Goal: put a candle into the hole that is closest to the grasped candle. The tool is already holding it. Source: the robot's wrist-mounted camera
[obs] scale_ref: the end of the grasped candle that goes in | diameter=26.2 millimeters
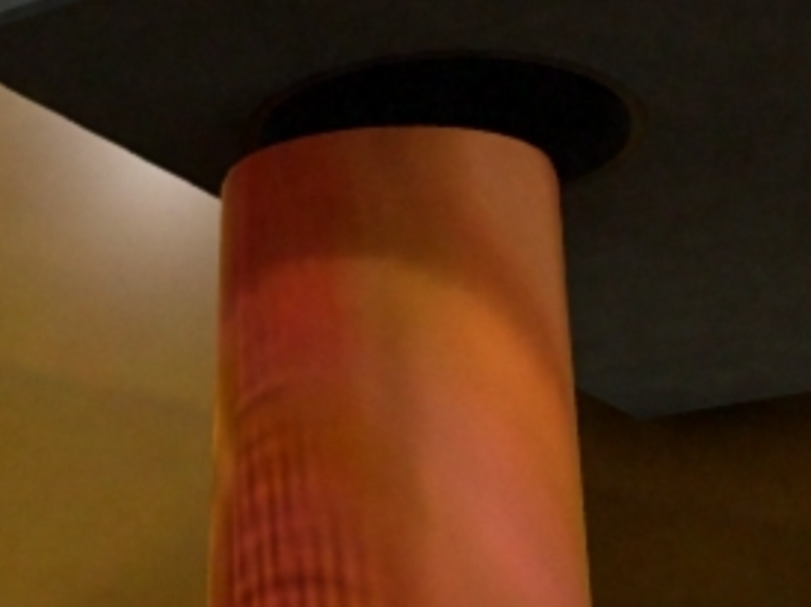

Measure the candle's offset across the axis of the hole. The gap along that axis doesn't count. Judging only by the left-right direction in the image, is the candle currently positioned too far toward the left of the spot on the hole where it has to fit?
Yes

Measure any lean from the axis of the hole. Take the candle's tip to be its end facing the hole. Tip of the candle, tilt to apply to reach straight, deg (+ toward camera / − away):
-5°

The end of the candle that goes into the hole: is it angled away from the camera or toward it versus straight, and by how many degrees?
Toward the camera, 5°

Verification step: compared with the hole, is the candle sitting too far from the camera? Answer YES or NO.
YES

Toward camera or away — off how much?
2.7 mm away from the camera.

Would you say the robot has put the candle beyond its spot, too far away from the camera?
Yes
